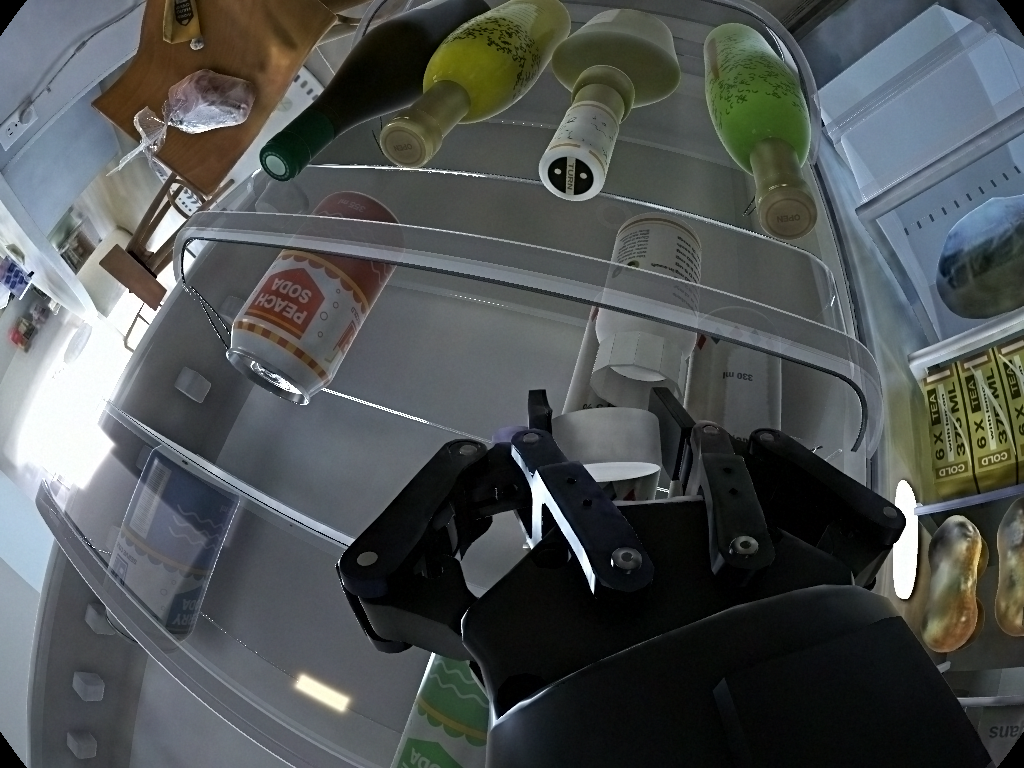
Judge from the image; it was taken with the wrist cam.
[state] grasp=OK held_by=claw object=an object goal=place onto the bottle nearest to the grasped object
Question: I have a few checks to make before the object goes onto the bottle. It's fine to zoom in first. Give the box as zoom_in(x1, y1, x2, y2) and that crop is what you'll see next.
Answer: zoom_in(460, 280, 720, 540)
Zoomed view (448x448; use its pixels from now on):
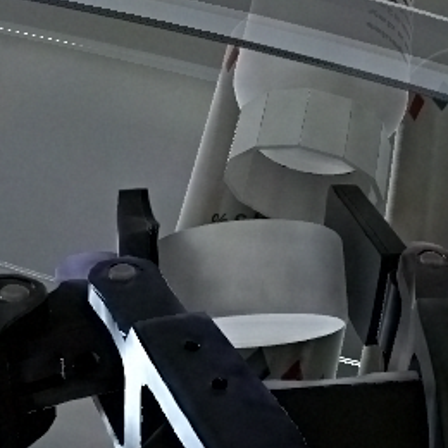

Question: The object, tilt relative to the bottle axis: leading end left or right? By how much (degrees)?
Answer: Left, 17°

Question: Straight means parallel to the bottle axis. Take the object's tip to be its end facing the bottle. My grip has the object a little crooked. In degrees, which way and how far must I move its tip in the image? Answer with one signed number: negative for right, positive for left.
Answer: -17°

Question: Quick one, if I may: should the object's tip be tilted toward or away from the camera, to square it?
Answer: Away

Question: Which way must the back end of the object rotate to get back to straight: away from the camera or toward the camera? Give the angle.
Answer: Toward the camera, 6°
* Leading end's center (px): (243, 250)
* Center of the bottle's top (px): (302, 190)
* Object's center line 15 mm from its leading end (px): (247, 317)
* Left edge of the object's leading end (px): (144, 256)
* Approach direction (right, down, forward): [0.31, -0.86, 0.41]
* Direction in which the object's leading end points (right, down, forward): [0.00, -0.93, 0.37]
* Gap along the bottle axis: 17.8 mm
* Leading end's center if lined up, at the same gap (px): (287, 260)
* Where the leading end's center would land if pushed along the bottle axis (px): (260, 181)
